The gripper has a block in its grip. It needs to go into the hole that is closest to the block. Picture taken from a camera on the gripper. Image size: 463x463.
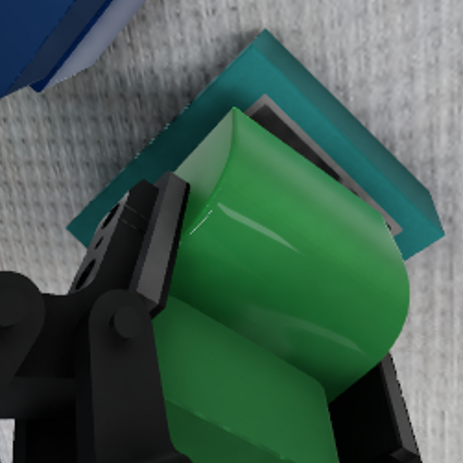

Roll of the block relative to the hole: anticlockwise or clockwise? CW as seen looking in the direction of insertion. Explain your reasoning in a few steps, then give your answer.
Across its leading end, its midline runs from x=168, y=177 to x=317, y=276
Matched to the hole, that would run from x=172, y=173 to x=313, y=279
So it's rolled about 4° anticlockwise
=> anticlockwise
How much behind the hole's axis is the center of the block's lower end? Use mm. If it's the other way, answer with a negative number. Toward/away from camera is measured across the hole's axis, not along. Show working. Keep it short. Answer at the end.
Leading end at x=246, y=229, hole at x=266, y=214
Gap along the axis ≈ 22.0 mm
Pushed straight in, it lands at x=258, y=191
Its miss has a component of 19.9 px toward the viewer
Scale that way ≈ 2.26 px/mm
Offset = 19.9 / 2.26 = 8.8 mm
=> -8.8
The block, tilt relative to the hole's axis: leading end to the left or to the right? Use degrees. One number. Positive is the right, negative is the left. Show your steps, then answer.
Leading end at x=246, y=229
50 mm back along its center line: x=257, y=394
If it were straight, that would be at x=200, y=381
The difference has a component of 59.8 px to the right
At about 4.77 px/mm, that's 59.8 / 4.77 = 12.5 mm
Its back end leans asin(12.5 / 50) = 14° that way, so its leading end points to the left
=> -14
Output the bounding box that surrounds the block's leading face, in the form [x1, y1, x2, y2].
[110, 104, 383, 331]
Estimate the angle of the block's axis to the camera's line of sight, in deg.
41
